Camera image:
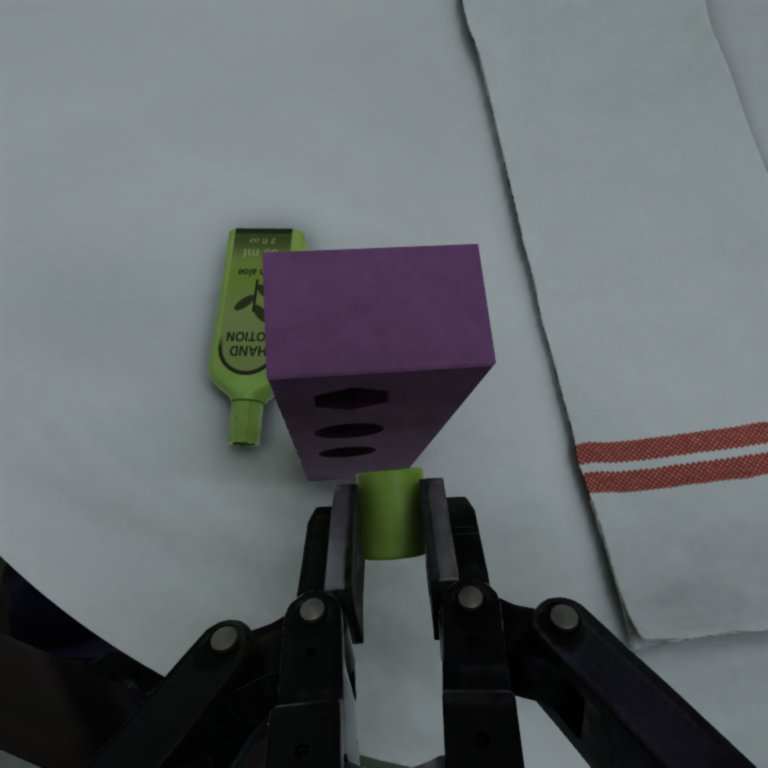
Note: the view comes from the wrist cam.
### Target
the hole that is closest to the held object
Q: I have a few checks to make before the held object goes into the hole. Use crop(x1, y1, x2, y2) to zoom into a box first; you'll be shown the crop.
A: crop(270, 360, 500, 590)
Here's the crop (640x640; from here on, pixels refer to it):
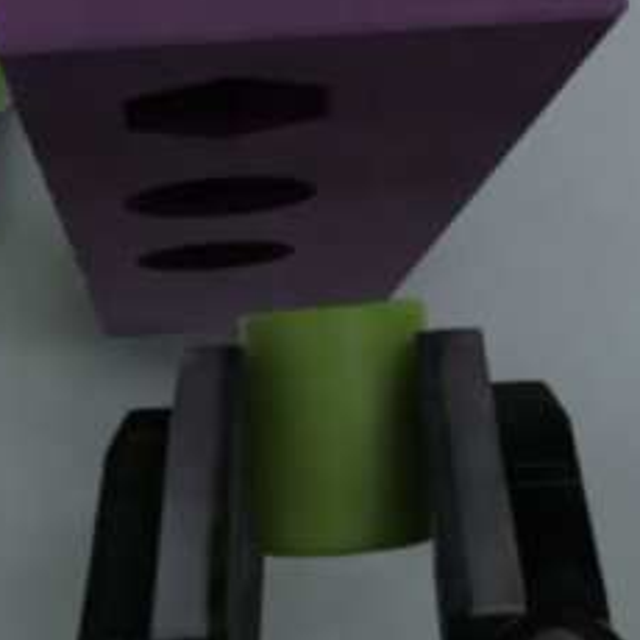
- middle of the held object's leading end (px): [332, 307]
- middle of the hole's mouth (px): [220, 198]
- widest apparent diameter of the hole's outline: 194 px
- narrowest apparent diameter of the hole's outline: 39 px
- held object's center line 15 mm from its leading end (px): [346, 453]
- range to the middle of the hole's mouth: 17.3 cm
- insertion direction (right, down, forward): [-0.09, -0.96, 0.28]
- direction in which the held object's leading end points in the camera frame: [-0.10, -0.98, 0.18]
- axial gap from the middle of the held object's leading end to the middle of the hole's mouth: 13.0 mm
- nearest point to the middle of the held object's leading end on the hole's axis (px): [229, 318]
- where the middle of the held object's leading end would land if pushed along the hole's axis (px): [320, 185]
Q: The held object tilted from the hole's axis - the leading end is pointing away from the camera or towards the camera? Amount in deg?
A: 6.0 deg towards
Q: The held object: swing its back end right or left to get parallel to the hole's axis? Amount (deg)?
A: 0.8 deg left
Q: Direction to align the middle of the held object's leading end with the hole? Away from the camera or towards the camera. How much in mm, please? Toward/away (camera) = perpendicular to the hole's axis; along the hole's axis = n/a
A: 2.0 mm away
